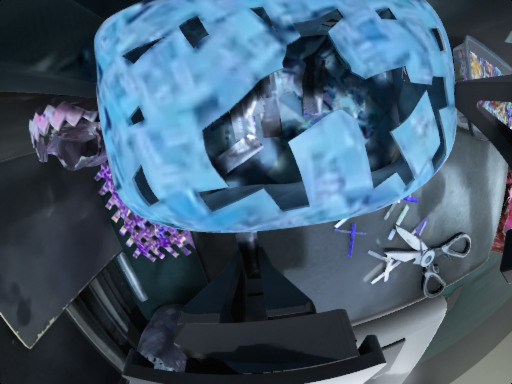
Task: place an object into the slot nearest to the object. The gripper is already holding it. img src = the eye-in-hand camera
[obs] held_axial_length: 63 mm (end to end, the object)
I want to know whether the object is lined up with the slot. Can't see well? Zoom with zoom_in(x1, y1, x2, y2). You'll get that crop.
zoom_in(210, 210, 320, 320)
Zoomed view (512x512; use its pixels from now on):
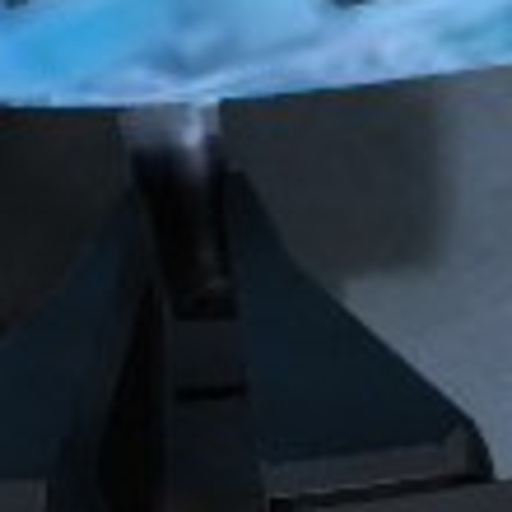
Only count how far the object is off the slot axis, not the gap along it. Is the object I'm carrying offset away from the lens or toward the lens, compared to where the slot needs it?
It's offset away from the lens.
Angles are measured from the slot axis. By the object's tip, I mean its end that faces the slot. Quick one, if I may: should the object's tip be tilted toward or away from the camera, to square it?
Toward
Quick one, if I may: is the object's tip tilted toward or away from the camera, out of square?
Away
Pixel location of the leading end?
(213, 319)
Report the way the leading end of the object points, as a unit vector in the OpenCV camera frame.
[0.10, 0.80, 0.59]
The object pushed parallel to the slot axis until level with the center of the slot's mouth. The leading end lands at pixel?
(219, 354)
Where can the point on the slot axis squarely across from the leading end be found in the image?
(218, 355)
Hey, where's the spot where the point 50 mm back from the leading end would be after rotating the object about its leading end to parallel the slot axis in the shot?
(174, 69)
